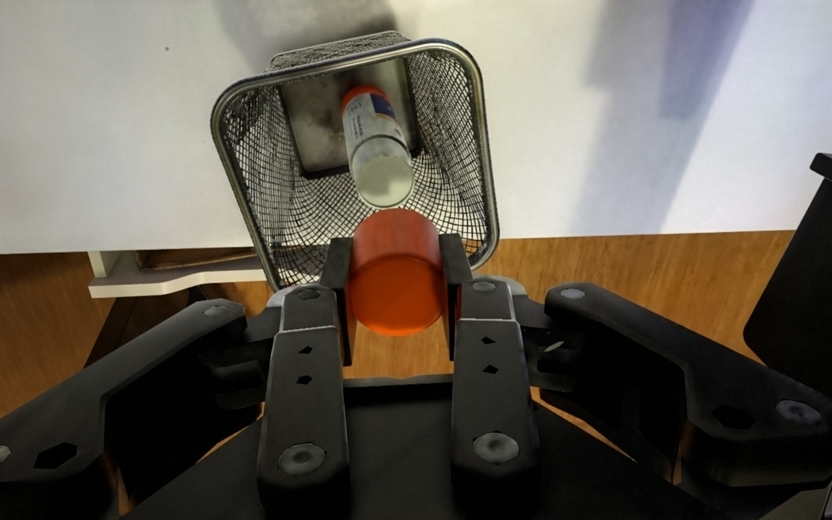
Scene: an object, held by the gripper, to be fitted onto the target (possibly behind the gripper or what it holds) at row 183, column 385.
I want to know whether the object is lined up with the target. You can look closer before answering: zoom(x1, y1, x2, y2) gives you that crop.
zoom(190, 50, 520, 380)
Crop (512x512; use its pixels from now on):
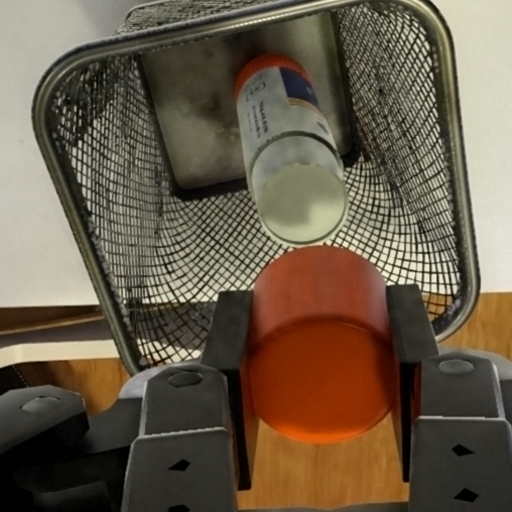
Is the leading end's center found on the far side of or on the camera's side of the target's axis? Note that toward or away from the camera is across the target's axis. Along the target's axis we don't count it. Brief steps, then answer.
Leading end at (320, 307), target at (303, 206)
Gap along the axis ≈ 64.9 mm
Pushed straight on, it lands at (289, 179)
Its miss has a component of 29.8 px towards the camera
Scale that way ≈ 3.62 px/mm
Offset = 29.8 / 3.62 = 8.2 mm
So: camera's side
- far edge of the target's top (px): (313, 246)
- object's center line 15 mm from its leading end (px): (322, 351)
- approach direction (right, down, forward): [-0.15, -0.52, 0.84]
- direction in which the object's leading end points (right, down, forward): [-0.05, -0.53, 0.84]
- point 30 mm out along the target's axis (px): (317, 259)
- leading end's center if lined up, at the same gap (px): (338, 339)
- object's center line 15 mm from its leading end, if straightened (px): (330, 349)
